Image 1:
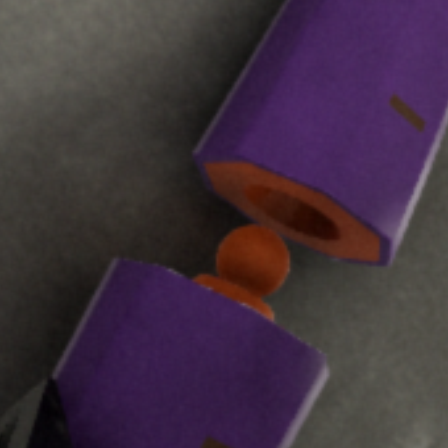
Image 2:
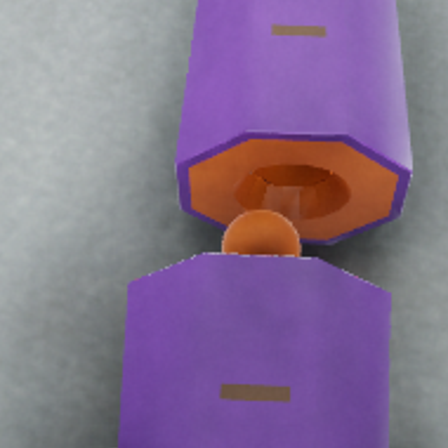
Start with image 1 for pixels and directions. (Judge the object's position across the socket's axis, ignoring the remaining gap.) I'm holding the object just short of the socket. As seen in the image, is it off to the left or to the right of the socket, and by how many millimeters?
To the left, 2.0 mm
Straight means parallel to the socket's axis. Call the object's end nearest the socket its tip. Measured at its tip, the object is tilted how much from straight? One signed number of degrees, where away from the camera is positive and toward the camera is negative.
+2°
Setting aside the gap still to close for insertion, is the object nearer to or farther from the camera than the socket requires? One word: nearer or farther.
nearer
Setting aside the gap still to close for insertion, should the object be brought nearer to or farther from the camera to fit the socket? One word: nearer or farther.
farther
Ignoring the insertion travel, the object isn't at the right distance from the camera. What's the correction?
Move it farther from the camera.
